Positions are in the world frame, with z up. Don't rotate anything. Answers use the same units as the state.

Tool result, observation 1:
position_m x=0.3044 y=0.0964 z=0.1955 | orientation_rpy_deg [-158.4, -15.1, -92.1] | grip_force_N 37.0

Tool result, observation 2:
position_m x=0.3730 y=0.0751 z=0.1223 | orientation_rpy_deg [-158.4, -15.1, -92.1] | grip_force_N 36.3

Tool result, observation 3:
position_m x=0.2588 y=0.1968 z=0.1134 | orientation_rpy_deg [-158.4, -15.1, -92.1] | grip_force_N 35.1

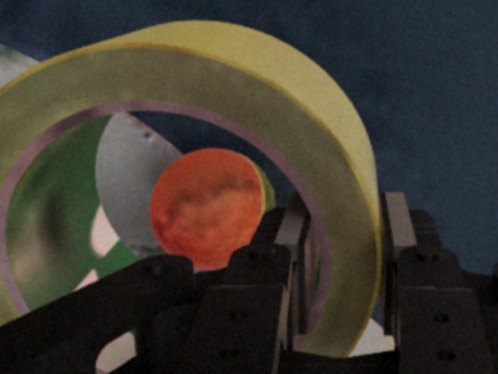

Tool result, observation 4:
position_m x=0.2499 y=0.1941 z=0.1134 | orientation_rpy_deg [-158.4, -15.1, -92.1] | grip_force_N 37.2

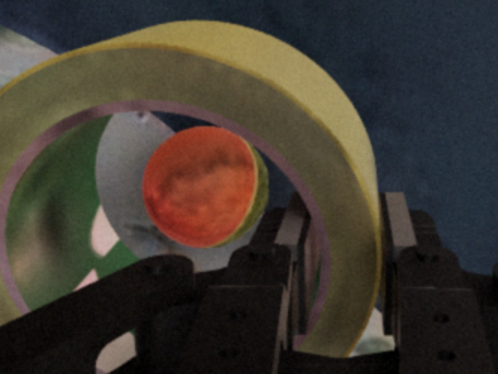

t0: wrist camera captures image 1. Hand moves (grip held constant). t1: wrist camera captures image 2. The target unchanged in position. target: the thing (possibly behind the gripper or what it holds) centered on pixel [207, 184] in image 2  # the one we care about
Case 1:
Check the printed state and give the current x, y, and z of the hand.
x=0.2499 y=0.1941 z=0.1134
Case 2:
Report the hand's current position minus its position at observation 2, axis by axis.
x=-0.1231 y=0.1190 z=-0.0089
